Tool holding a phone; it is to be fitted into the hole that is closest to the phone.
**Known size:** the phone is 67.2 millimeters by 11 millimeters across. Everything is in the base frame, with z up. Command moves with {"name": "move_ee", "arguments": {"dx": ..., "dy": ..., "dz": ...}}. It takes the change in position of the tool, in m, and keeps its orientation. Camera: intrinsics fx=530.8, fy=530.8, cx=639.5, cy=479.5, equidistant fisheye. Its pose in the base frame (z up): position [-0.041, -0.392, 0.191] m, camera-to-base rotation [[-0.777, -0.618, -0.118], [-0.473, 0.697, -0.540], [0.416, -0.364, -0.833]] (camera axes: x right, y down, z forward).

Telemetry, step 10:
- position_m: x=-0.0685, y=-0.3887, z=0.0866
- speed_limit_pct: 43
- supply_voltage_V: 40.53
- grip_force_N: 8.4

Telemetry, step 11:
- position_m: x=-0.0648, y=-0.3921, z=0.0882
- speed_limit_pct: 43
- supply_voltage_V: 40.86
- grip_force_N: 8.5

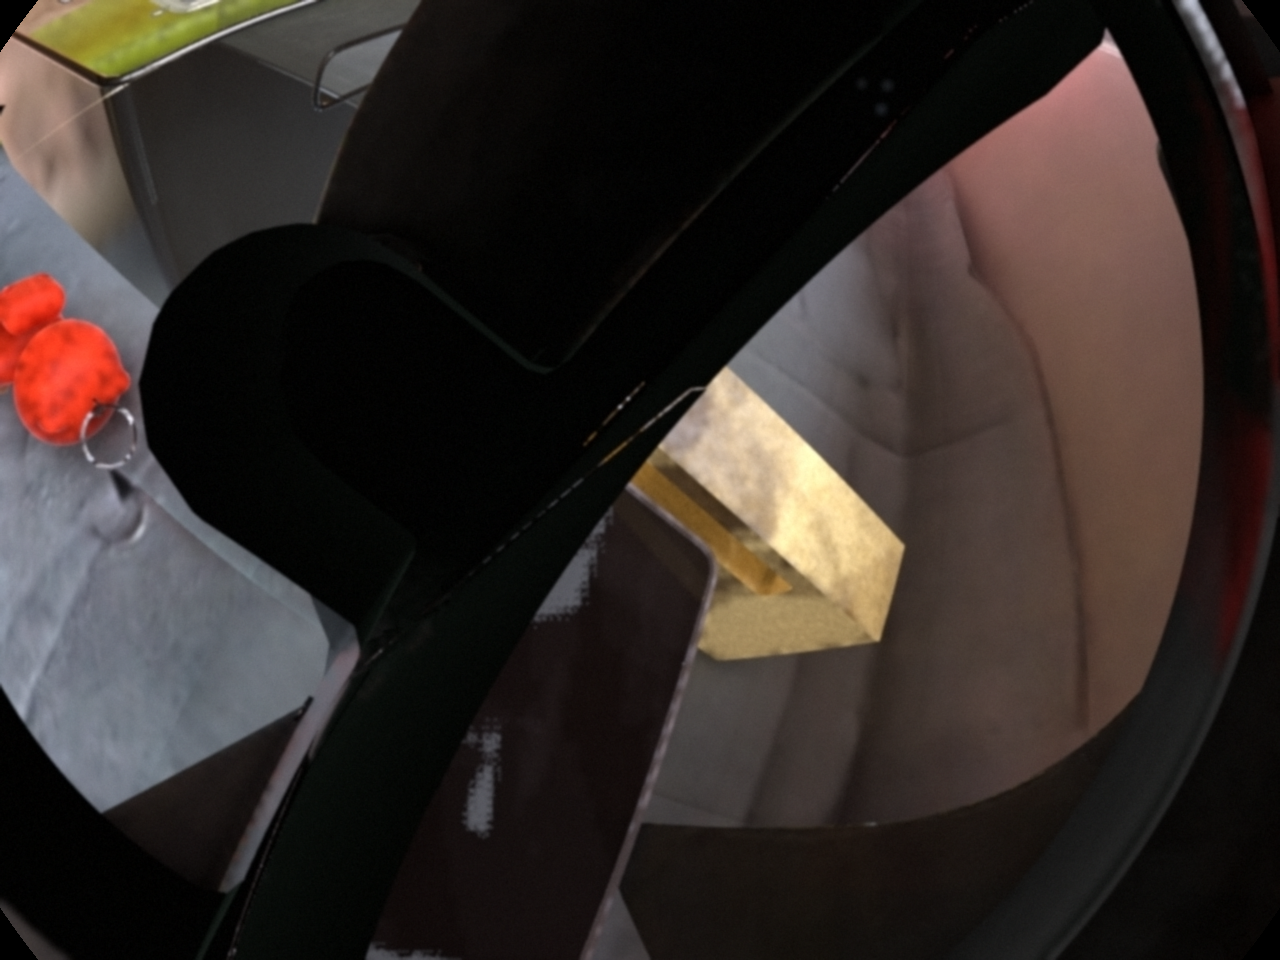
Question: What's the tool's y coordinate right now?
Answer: -0.3921 m
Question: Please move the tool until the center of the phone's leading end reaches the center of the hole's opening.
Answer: {"name": "move_ee", "arguments": {"dx": -0.0176, "dy": -0.0043, "dz": 0.0024}}
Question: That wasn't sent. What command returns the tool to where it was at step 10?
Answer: {"name": "move_ee", "arguments": {"dx": -0.0037, "dy": 0.0034, "dz": -0.0016}}
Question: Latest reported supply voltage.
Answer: 40.86 V
